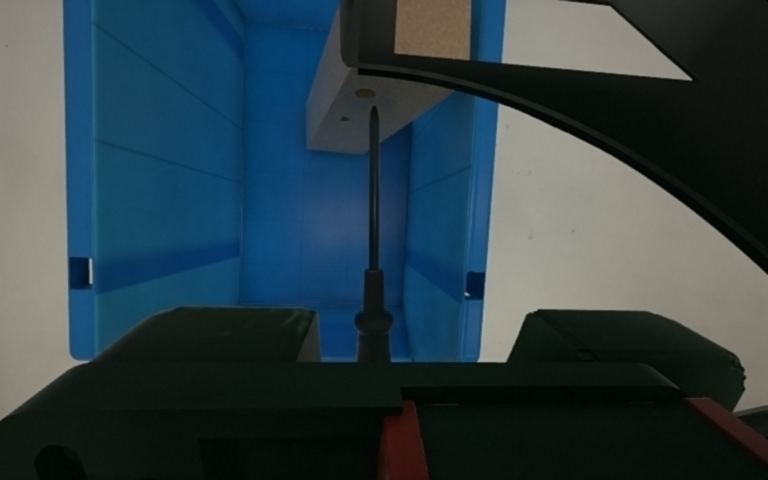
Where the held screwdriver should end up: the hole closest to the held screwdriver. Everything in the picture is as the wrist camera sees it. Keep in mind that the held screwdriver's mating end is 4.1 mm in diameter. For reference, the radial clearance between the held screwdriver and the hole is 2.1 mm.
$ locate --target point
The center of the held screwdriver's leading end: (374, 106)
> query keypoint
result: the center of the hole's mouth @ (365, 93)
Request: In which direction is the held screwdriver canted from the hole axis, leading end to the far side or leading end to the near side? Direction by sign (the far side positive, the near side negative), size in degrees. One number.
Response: -1
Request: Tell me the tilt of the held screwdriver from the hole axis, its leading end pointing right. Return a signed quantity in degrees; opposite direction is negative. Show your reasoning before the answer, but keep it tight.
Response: Leading end at (374, 106)
50 mm back along its center line: (374, 234)
If it were straight, that would be at (373, 234)
The difference has a component of 0.7 px right
At about 2.49 px/mm, that's 0.7 / 2.49 = 0.3 mm
Its tail end leans asin(0.3 / 50) = 0° that way
Final answer: 0
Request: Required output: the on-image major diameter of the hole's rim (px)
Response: 22 px
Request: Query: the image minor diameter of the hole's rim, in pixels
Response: 10 px
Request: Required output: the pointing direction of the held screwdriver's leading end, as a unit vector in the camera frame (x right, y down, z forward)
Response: [0.00, -1.00, -0.08]
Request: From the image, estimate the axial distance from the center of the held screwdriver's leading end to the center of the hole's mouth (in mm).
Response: 3.9 mm
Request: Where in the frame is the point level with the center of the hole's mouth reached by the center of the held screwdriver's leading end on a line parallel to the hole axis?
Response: (374, 95)
